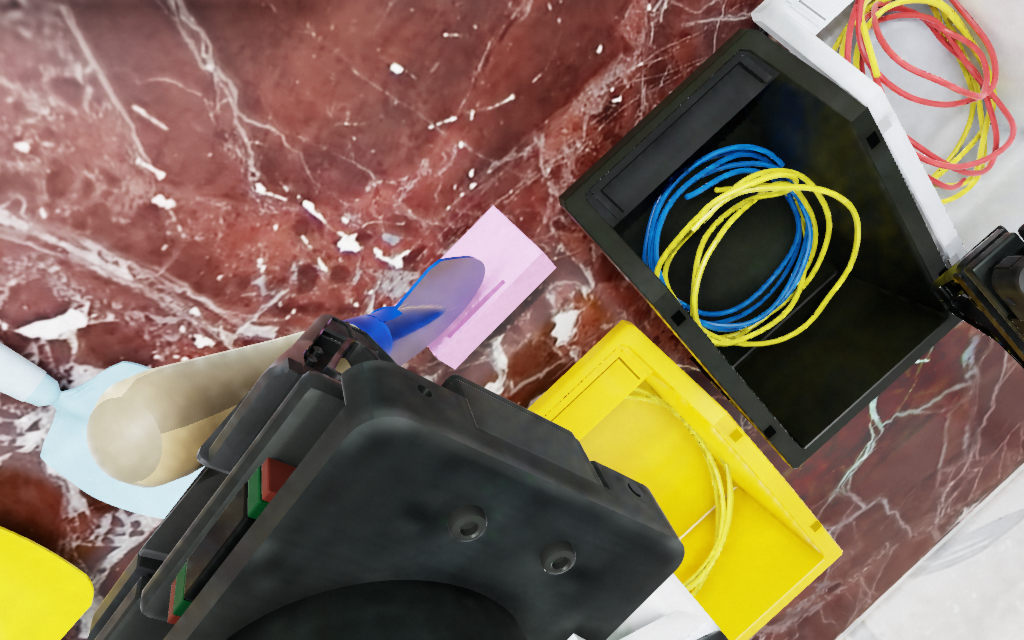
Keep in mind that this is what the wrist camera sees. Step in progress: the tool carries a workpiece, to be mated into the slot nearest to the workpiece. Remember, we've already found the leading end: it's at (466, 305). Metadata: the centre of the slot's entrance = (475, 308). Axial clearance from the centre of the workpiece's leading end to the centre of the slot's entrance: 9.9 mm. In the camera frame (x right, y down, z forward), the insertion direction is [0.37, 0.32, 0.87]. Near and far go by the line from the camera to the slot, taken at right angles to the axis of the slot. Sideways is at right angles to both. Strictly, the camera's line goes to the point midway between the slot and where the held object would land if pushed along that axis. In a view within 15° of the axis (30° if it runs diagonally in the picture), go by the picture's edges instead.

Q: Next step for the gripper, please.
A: Tilt the workpiece's tail end 15.5° up in the image and 21.8° away from the camera, pivoting on its leading end. Shift the workpiece 1 mm up in the image and 1 mm away from the camera. Then slide it straight in.
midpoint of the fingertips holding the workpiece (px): (319, 362)
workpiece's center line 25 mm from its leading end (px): (447, 311)
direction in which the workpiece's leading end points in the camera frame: [0.25, -0.11, 0.96]
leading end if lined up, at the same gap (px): (466, 301)
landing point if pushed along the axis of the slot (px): (475, 312)
